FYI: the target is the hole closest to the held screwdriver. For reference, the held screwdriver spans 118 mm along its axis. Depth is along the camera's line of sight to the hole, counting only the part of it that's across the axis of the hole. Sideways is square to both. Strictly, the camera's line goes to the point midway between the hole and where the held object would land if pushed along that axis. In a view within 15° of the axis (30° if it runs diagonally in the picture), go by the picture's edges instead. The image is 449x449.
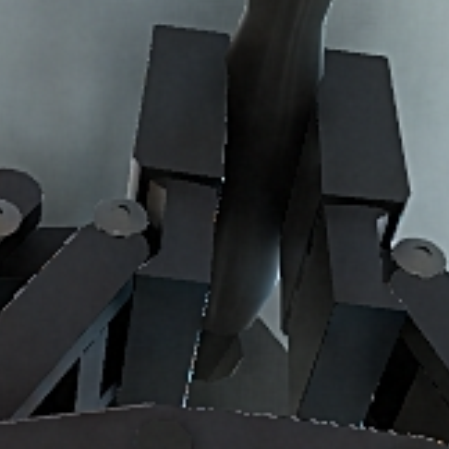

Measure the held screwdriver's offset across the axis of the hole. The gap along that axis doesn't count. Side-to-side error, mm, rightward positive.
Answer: 1.7 mm
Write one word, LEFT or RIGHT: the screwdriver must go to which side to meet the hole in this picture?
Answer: LEFT
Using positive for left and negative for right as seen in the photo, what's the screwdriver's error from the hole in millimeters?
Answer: -1.7 mm
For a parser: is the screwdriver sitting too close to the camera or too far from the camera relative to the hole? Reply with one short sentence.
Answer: It is too far from the camera.
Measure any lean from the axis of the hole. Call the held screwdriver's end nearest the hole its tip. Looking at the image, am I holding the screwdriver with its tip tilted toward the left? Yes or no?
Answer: No
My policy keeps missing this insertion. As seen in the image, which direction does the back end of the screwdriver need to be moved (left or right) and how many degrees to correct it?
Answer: Right, 14.1 degrees
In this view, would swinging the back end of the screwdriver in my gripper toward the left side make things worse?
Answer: Yes
